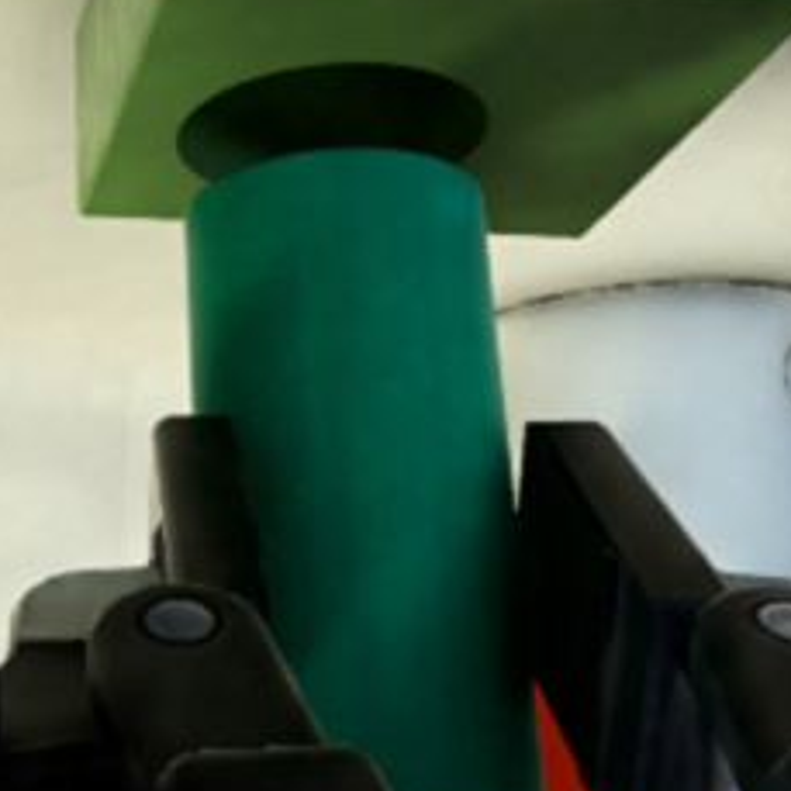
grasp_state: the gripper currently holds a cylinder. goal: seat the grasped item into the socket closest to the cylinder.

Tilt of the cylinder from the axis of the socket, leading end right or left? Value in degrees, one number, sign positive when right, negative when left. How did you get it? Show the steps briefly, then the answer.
Leading end at (331, 207)
50 mm back along its center line: (368, 715)
If it were straight, that would be at (368, 714)
The difference has a component of 0.6 px left
At about 11.22 px/mm, that's 0.6 / 11.22 = 0.1 mm
Its tail end leans asin(0.1 / 50) = 0° that way
Final answer: 0
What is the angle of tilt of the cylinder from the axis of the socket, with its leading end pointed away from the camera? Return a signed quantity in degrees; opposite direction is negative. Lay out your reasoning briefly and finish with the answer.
If it were straight, the cylinder would be seen about 66° from end-on
It's seen about 67° from end-on
Its tail end leans 67 - 66 = 1° away from the camera, so its leading end points towards the camera
Final answer: -1
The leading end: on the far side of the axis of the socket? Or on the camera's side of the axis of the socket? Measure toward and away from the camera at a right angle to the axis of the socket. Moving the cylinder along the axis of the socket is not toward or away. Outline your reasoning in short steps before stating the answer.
Leading end at (331, 207), socket at (330, 136)
Gap along the axis ≈ 5.4 mm
Pushed straight in, it lands at (327, 158)
Its miss has a component of 21.7 px away from the camera
Scale that way ≈ 4.3 px/mm
Offset = 21.7 / 4.3 = 5.0 mm
Final answer: Far side
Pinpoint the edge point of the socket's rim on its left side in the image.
(176, 149)
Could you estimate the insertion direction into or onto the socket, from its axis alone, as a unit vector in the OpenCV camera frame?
[-0.01, -0.93, 0.37]
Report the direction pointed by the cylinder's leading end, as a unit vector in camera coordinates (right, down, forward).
[-0.01, -0.93, 0.36]
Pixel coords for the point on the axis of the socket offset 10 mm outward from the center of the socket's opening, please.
(337, 229)
